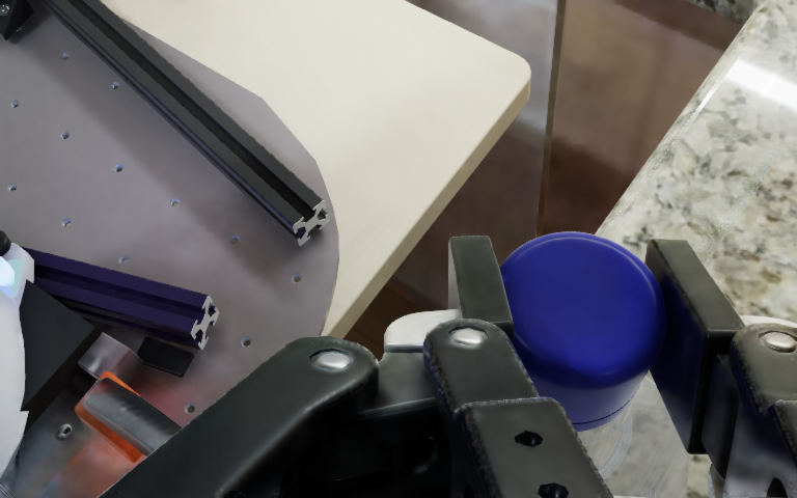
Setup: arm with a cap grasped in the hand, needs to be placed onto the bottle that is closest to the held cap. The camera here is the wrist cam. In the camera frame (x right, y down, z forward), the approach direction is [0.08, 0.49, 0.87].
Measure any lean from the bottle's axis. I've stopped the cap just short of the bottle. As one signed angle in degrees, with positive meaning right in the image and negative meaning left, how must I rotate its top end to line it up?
-4°
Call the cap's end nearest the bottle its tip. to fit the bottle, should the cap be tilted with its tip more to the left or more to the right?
right
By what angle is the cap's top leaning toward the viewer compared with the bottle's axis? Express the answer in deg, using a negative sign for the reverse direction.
-5
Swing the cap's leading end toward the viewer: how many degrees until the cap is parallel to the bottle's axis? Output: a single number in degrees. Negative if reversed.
-5
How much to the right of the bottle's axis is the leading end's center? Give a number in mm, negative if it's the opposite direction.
-2.3
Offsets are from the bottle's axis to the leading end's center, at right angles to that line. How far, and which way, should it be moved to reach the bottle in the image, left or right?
2.3 mm right
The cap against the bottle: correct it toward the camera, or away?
toward the camera
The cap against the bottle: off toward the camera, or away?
away
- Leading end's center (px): (560, 357)
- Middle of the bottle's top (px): (567, 384)
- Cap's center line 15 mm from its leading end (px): (573, 318)
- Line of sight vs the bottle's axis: 21 degrees
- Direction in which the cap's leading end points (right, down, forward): [-0.01, 0.55, 0.84]
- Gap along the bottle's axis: 8.3 mm
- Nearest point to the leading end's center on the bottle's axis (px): (570, 368)
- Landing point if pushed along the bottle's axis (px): (557, 373)
